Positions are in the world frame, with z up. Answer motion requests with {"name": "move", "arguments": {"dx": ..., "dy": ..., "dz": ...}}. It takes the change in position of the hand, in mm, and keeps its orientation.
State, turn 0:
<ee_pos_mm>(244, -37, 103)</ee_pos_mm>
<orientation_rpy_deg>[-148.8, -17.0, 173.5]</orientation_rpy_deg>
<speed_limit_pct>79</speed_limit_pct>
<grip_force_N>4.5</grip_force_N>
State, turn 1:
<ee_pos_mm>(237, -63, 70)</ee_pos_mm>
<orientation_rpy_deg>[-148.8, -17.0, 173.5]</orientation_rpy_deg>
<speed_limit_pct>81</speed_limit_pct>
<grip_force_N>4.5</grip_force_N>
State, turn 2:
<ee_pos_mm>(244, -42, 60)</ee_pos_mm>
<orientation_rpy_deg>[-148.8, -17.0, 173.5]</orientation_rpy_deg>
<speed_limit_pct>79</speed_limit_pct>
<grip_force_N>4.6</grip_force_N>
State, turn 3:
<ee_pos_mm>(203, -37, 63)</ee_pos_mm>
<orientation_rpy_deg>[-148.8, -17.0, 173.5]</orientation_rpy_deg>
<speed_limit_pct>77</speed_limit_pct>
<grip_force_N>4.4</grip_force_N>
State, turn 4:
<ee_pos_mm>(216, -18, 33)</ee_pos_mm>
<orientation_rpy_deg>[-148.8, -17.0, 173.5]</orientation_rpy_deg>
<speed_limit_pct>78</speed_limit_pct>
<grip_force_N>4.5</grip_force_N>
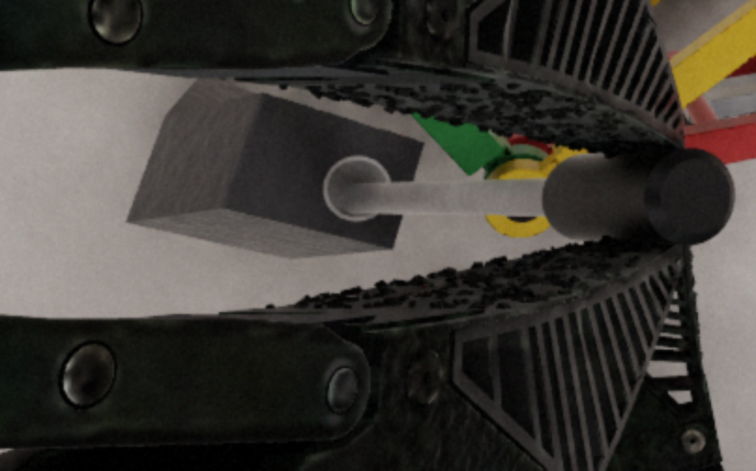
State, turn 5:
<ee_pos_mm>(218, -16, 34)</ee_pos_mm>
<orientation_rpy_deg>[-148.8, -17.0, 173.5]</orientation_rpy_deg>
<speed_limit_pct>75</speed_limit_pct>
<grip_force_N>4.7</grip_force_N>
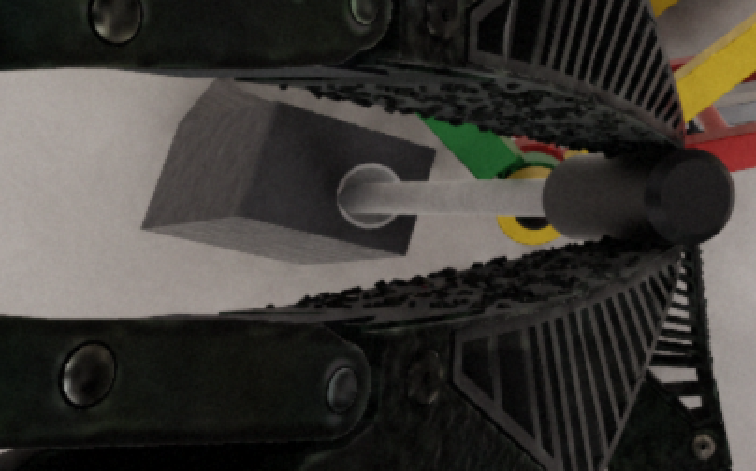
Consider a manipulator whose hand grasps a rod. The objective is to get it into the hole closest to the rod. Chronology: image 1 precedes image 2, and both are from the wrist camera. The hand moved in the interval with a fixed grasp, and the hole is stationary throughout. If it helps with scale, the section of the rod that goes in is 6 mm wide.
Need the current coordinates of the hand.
(218, -16, 34)
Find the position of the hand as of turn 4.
(216, -18, 33)
